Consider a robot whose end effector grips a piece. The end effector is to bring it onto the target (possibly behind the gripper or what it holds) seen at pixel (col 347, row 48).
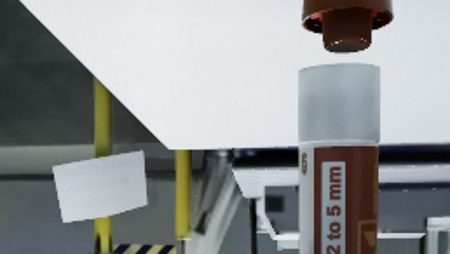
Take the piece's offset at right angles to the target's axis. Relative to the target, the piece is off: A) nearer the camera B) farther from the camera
B
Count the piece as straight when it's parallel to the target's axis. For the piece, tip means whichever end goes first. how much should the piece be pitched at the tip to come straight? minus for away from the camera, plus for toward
-5°
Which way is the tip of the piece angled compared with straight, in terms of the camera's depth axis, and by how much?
Toward the camera, 5°
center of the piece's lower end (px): [338, 69]
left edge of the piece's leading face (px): [297, 71]
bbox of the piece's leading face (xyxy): [297, 62, 380, 75]
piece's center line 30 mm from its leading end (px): [338, 207]
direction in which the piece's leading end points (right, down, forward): [-0.02, -0.99, -0.13]
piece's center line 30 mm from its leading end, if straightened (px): [340, 207]
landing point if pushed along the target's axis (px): [338, 55]
